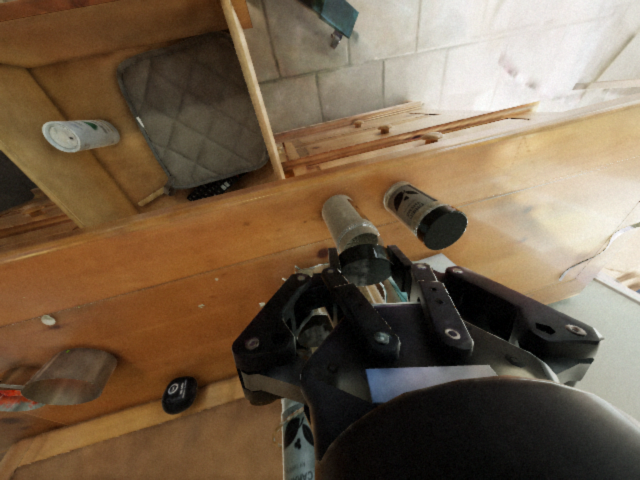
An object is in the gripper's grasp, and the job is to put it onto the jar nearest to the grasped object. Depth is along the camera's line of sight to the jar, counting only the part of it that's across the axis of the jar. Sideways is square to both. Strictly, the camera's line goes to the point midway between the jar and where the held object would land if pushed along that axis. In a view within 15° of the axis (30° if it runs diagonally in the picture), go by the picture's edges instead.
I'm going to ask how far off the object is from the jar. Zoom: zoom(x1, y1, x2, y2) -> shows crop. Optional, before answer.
zoom(290, 190, 410, 310)
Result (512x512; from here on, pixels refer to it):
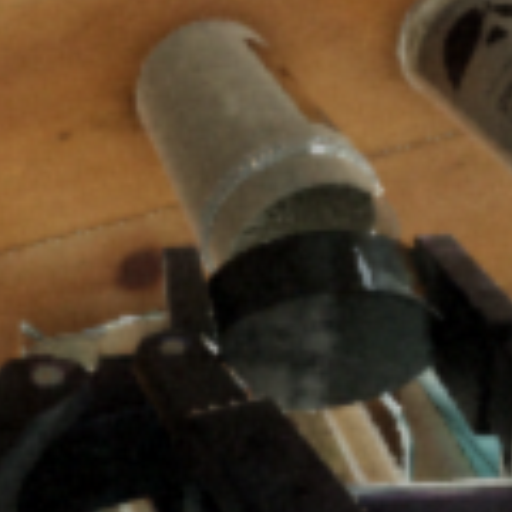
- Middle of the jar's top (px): (312, 257)
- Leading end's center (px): (312, 299)
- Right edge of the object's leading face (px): (429, 266)
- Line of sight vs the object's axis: 58 degrees
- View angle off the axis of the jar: 44 degrees
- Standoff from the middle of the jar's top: 20.7 mm
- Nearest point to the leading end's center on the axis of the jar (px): (352, 320)
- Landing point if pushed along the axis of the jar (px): (275, 237)

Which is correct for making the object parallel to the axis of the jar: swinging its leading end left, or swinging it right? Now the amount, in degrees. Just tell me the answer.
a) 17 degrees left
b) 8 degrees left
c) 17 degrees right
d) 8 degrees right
a

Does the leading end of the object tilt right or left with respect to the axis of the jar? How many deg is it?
Right, 17 degrees

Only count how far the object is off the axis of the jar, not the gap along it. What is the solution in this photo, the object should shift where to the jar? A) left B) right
B

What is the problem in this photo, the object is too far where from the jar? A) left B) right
A

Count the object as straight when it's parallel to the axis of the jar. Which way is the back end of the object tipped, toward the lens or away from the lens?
Away from the lens

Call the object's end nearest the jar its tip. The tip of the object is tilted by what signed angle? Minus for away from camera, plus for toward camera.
+10°

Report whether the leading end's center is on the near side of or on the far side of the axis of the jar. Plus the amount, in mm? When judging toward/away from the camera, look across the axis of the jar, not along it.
Near side, 10.6 mm
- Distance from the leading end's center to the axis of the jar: 11.5 mm
